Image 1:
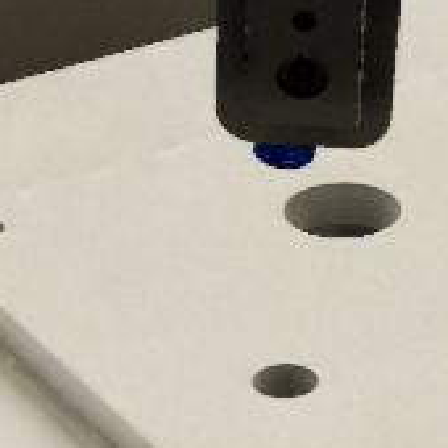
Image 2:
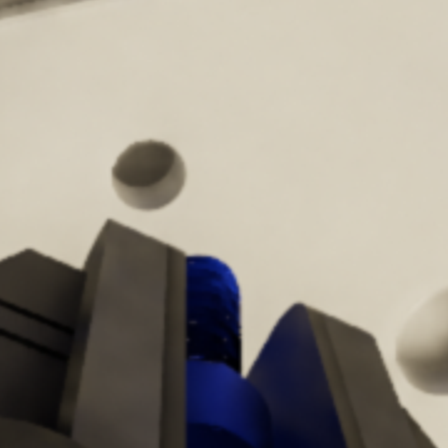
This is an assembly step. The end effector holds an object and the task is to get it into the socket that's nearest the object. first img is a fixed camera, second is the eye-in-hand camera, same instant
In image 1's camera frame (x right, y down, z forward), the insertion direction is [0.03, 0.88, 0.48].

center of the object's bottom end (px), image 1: [283, 152]
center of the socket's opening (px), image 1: [285, 380]
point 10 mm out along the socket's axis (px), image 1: [283, 315]
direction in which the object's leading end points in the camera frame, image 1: [-0.14, 0.80, 0.58]
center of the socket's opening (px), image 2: [148, 175]
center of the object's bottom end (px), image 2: [197, 292]
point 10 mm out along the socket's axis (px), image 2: [158, 202]
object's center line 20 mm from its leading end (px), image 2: [191, 420]
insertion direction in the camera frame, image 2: [-0.20, -0.54, 0.82]
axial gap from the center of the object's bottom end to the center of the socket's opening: 34 mm
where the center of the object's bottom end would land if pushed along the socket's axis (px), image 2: [153, 181]
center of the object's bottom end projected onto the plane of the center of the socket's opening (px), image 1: [288, 377]
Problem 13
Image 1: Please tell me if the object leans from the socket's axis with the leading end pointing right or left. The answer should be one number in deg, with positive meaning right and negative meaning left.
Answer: -10
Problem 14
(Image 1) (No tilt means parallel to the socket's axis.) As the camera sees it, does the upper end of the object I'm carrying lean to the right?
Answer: Yes
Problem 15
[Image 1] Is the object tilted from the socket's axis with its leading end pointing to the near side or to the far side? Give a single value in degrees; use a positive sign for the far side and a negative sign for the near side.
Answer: 7
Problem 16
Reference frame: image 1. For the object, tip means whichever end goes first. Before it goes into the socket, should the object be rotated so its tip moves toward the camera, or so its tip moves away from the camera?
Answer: It should be rotated so its tip moves toward the camera.
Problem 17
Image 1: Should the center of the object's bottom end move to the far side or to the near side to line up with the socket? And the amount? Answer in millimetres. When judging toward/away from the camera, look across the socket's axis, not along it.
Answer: near side, 1 mm
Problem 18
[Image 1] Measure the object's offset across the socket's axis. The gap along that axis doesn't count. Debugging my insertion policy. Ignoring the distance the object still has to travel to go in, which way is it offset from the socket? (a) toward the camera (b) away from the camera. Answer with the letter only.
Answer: b
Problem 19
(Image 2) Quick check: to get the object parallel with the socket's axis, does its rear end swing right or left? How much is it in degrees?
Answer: right, 12°
